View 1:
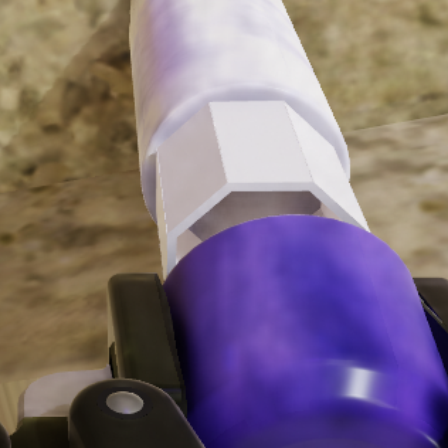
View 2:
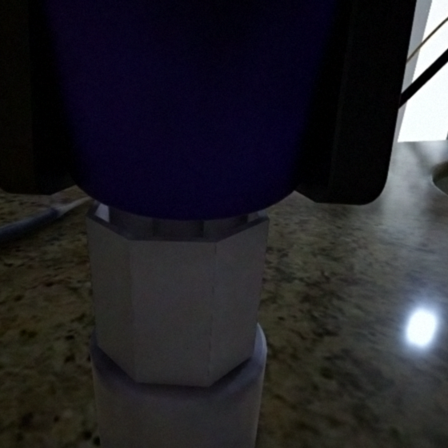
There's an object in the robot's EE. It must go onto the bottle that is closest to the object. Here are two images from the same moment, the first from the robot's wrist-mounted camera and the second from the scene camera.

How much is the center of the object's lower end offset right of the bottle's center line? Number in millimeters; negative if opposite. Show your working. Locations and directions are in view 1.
Leading end at (281, 306), bottle at (268, 268)
Gap along the axis ≈ 7.1 mm
Pushed straight on, it lands at (273, 277)
Its miss has a component of 3.3 px right
Scale that way ≈ 6.89 px/mm
Offset = 3.3 / 6.89 = 0.5 mm
Answer: 0.5

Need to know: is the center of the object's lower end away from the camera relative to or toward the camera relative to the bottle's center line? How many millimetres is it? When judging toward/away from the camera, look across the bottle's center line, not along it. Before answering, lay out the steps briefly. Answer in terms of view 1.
View 1: leading end at (281, 306), bottle at (268, 268)
View 2: leading end at (183, 165), bottle at (177, 203)
Let g be the gap along the axis, d the offset away from view 1's camera, and s the offset to the right in view 1
s ≈ 0.5 mm
In view 1 it looks 5.5 mm out along the axis: 0.56 g + 0.83 d = 5.5
In view 2 it looks 6.1 mm out along the axis: 0.94 g - 0.34 d + 0.08 s = 6.1
Solving: g = 7.1 mm, d = 1.8 mm
Answer: Away, 1.8 mm

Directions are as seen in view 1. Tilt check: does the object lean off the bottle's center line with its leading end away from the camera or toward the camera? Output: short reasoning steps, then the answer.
If it were straight, the object would be seen about 36° from end-on
It's seen about 46° from end-on
Its tail end leans 46 - 36 = 10° away from the camera, so its leading end points toward the camera
Answer: Toward
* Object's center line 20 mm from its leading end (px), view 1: (309, 421)
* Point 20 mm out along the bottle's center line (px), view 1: (290, 354)
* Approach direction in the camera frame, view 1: [0.07, -0.37, 0.92]
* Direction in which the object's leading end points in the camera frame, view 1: [0.03, -0.53, 0.85]
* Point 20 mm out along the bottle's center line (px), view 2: (178, 79)
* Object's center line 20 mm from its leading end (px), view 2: (189, 26)
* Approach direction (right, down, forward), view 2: [0.02, 0.91, 0.42]
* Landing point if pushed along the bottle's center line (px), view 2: (182, 206)

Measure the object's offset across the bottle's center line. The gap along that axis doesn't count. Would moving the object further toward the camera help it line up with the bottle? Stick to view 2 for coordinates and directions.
No

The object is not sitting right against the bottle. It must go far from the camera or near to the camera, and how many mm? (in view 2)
Far from the camera, by 1.6 mm.
